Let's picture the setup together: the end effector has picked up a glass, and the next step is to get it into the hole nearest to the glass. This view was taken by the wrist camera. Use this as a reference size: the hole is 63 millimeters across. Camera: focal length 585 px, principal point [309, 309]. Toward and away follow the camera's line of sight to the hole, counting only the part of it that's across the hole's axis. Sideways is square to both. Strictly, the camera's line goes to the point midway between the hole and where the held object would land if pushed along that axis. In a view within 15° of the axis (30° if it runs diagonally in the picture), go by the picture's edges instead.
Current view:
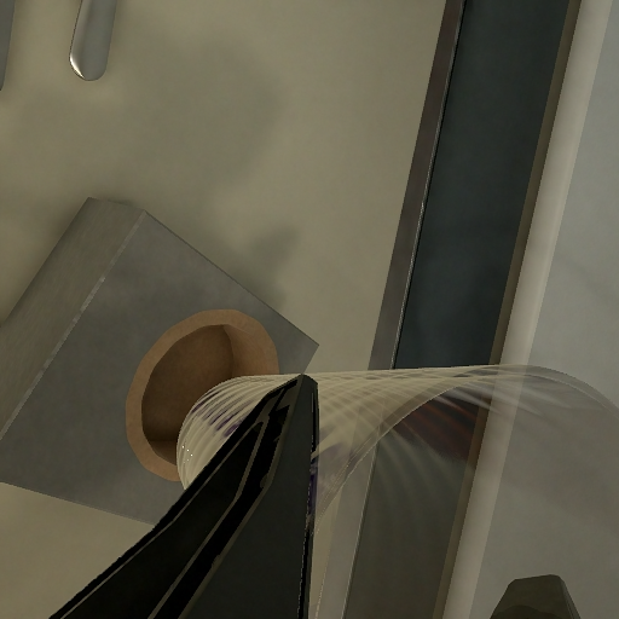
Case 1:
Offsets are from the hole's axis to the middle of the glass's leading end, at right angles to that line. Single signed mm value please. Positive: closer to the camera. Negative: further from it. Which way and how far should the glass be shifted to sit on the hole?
9
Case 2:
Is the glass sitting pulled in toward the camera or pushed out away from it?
Pushed out away from the camera, 9 mm.
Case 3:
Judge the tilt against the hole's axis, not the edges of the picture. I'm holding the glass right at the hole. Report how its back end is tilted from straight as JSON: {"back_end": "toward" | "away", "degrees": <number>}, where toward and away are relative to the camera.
{"back_end": "toward", "degrees": 25}
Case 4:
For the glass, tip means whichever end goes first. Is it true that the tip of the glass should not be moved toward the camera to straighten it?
No
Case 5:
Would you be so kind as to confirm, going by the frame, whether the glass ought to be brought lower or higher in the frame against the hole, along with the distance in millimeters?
Higher, 9 mm
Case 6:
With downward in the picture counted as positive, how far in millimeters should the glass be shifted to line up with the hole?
-9 mm
